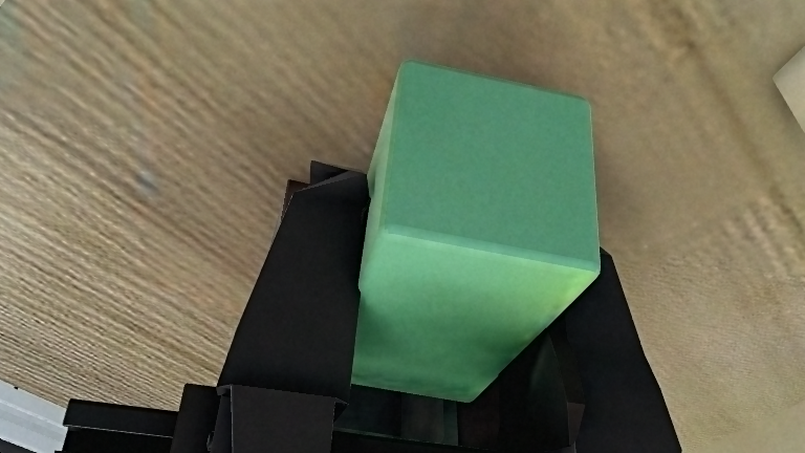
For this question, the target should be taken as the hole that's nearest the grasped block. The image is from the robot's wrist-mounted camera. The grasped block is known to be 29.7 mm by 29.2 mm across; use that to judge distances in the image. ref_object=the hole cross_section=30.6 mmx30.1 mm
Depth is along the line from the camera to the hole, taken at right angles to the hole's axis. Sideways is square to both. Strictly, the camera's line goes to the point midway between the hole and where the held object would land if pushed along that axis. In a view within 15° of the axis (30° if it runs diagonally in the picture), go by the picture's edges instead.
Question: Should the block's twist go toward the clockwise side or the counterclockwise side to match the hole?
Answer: counterclockwise
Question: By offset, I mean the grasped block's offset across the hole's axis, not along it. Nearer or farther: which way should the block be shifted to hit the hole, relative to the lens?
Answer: Nearer
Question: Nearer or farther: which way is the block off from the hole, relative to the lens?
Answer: Farther
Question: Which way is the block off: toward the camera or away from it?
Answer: Away from the camera, 9 mm.
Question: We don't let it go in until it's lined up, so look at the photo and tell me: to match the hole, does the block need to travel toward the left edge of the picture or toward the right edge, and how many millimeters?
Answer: Toward the left edge, 3 mm
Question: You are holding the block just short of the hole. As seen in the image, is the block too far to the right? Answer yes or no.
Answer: Yes
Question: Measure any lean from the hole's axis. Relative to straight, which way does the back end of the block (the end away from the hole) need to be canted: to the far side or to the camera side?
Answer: Far side
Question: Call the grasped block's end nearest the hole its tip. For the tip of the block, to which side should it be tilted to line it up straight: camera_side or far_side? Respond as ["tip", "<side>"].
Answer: ["tip", "camera_side"]
